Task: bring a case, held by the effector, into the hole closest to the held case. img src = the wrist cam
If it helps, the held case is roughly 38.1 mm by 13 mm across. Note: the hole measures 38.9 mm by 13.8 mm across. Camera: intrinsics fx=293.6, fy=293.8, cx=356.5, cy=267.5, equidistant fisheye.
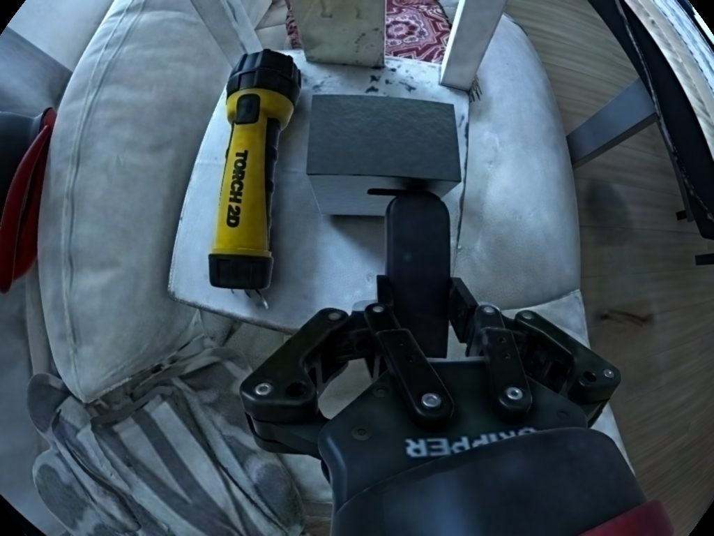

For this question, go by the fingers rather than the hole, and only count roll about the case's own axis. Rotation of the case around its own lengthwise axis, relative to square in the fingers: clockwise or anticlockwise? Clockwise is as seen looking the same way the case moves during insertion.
Clockwise
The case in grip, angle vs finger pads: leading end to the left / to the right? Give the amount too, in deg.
Left, 2°
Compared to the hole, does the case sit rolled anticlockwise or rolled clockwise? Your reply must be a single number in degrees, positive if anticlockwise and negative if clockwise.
-3
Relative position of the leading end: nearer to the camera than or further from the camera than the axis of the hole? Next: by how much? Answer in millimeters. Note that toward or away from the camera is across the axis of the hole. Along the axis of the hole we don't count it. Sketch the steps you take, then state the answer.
Leading end at [416, 191], hole at [399, 192]
Gap along the axis ≈ 0.7 mm
Pushed straight in, it lands at [416, 190]
Its miss has a component of 2.8 px nearer to the camera
Scale that way ≈ 0.49 px/mm
Offset = 2.8 / 0.49 = 5.7 mm
Final answer: Nearer, 5.7 mm
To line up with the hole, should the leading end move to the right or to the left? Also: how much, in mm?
Left, 10.7 mm
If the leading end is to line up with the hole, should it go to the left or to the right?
Left
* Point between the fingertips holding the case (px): [417, 290]
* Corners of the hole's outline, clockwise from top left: [368, 188], [432, 191], [426, 197], [366, 194]
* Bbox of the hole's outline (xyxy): [366, 188, 432, 197]
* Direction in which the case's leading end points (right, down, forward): [0.00, -1.00, -0.02]
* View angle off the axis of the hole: 73°
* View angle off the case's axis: 76°
